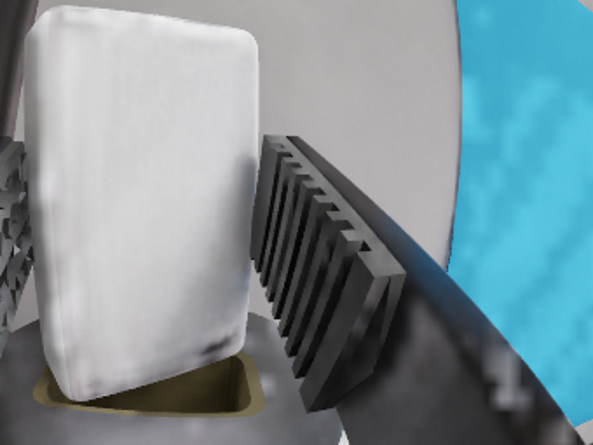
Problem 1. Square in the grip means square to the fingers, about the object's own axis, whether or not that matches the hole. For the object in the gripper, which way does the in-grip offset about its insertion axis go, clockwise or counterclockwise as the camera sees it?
counterclockwise
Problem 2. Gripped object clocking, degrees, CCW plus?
+25.7°
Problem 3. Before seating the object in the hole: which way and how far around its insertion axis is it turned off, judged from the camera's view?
counterclockwise 32.6°
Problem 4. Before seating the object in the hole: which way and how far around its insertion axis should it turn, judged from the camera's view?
clockwise 32.6°
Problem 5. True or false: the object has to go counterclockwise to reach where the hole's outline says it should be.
False.
